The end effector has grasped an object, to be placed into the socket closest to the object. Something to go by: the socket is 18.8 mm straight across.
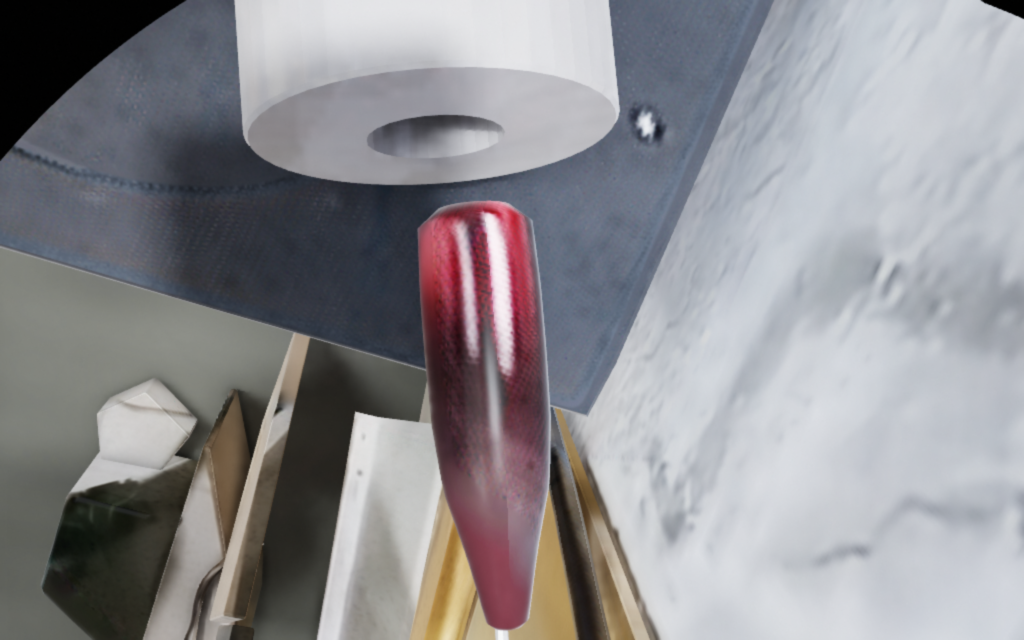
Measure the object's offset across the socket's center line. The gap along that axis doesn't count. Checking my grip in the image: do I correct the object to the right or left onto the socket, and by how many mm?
Left, 4.5 mm

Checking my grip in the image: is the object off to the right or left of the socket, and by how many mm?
Right, 4.5 mm

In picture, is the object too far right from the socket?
Yes

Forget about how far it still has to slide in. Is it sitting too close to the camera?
No

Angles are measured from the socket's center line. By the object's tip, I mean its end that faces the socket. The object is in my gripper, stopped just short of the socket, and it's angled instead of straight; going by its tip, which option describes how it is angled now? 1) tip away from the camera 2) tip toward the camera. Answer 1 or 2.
2

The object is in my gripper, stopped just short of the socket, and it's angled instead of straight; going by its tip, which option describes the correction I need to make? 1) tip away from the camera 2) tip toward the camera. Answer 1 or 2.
1
